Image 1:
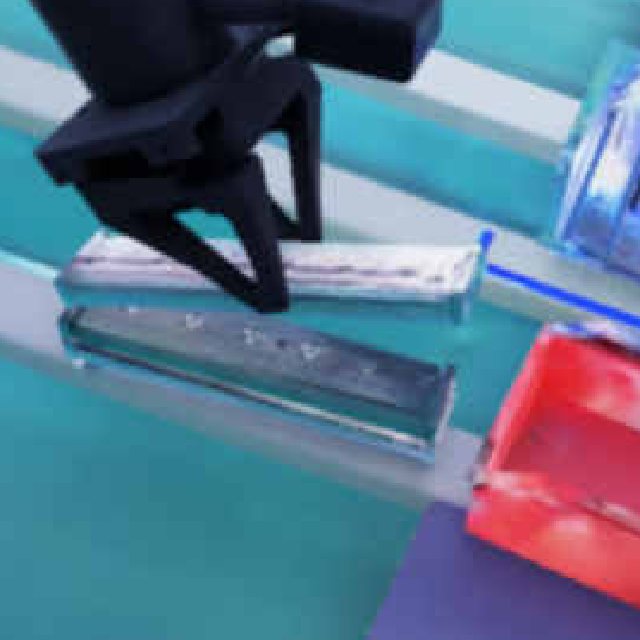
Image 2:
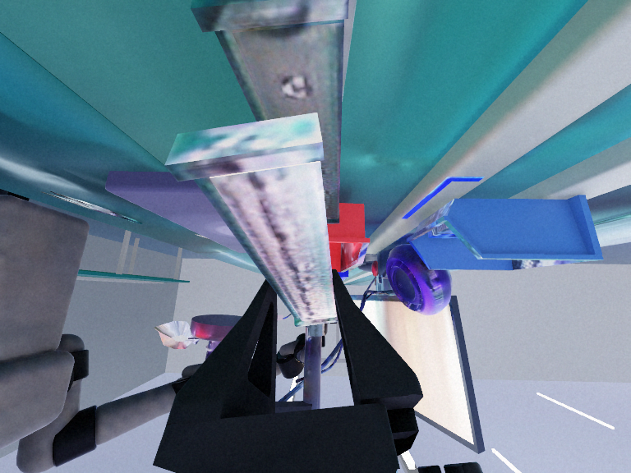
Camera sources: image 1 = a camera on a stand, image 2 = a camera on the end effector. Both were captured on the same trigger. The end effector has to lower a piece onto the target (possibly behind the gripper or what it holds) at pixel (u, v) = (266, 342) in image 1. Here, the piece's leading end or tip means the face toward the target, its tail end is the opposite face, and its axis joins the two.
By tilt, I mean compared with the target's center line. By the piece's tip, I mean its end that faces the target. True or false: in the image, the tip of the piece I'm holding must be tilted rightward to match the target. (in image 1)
False

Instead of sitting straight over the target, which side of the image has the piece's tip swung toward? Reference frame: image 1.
Right

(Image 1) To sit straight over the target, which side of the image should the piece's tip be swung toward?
Left

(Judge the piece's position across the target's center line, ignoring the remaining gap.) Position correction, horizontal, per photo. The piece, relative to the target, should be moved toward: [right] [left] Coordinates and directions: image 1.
Left

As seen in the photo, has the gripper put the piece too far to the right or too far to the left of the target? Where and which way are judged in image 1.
It has put it too far to the right.

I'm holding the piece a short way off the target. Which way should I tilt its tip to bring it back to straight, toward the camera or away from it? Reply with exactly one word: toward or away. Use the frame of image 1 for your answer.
away

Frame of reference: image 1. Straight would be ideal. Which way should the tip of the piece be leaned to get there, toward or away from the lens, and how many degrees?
Away from the lens, 15°

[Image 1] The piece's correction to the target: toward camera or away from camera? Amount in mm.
Away from camera, 11 mm.

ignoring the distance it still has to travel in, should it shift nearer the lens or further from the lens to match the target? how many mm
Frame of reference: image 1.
further from the lens, 11 mm

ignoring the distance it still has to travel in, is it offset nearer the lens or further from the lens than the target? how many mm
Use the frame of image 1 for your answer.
nearer the lens, 11 mm
